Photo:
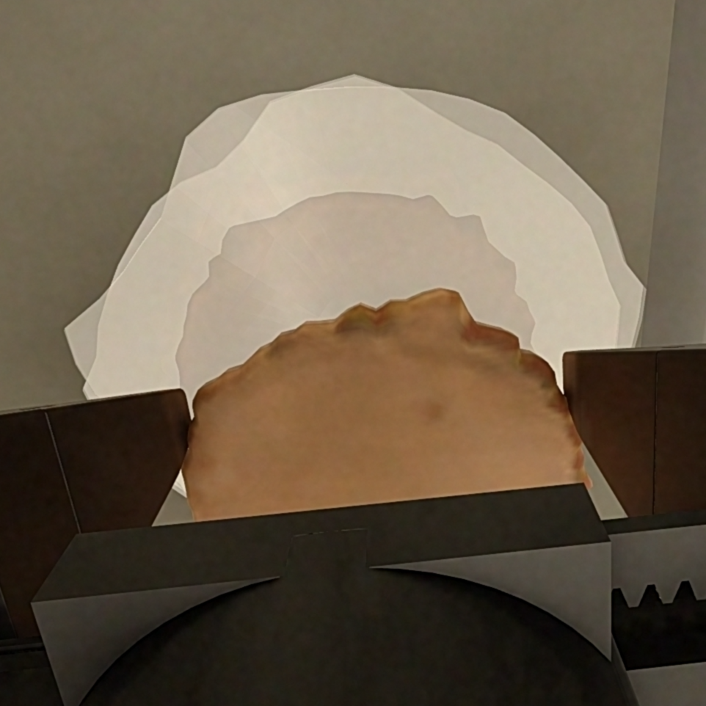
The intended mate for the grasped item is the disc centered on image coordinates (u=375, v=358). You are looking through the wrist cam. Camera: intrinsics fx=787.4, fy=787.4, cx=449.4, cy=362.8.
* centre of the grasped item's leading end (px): [383, 469]
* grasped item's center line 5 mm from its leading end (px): [384, 484]
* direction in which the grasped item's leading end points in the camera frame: [-0.08, -0.55, 0.83]
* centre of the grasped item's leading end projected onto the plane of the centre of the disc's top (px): [373, 413]
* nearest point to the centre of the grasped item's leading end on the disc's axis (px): [386, 412]

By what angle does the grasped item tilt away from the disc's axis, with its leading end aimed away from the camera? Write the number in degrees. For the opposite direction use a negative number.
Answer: 1

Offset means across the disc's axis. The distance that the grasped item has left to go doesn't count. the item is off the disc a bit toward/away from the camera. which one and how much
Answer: away, 16 mm

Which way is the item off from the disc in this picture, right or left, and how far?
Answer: Left, 3 mm

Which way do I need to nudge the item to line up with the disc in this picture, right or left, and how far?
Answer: Right, 3 mm

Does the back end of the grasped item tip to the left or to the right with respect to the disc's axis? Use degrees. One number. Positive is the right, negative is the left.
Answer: -6

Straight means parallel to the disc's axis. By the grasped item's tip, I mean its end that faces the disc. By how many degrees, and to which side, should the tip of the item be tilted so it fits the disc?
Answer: 6° to the left
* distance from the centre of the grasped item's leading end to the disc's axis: 17 mm
